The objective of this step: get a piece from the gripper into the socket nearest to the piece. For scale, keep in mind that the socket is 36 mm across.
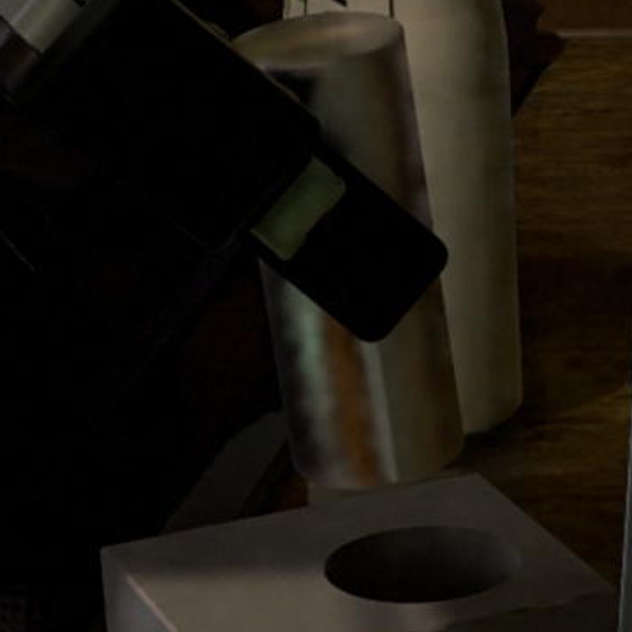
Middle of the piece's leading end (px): (379, 453)
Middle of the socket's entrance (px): (422, 563)
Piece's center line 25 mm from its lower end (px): (360, 326)
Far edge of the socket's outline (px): (419, 526)
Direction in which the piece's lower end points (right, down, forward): [0.13, 0.92, 0.36]
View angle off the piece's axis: 66.6°
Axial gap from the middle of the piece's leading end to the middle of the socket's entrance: 21.1 mm
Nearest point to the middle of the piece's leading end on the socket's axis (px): (416, 455)
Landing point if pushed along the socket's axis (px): (385, 561)
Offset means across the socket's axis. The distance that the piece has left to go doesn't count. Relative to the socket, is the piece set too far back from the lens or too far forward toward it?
Too far back from the lens, 2.1 mm.
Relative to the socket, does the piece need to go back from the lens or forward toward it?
Forward toward the lens, 2.1 mm.
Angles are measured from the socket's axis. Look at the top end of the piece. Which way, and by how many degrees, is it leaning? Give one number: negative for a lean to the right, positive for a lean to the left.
+4.3°
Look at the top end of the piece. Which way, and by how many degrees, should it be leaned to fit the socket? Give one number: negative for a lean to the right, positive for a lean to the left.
-4.3°
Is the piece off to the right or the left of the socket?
It's off to the left.
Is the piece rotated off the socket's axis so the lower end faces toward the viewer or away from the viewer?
Away
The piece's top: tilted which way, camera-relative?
Toward the camera.
